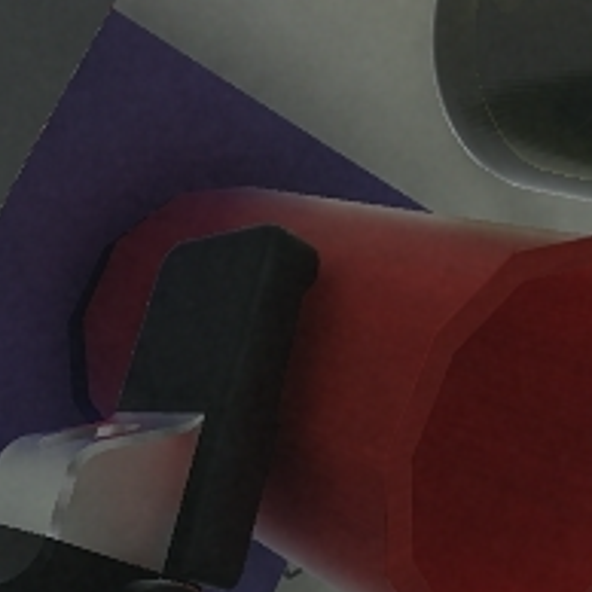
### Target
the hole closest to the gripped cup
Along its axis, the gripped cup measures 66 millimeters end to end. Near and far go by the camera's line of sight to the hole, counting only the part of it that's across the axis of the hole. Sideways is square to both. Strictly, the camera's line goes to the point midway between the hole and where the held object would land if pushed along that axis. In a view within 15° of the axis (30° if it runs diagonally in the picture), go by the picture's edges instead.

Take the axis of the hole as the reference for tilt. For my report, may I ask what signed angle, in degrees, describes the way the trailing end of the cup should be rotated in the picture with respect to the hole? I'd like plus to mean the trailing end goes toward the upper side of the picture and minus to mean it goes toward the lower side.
-4°
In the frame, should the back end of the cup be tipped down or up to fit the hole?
down
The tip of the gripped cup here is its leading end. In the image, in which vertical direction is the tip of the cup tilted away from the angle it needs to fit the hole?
Down
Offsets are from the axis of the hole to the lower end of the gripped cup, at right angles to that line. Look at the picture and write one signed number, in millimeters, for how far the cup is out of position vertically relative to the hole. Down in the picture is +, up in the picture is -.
-1.8 mm
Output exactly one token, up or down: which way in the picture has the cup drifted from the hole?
up
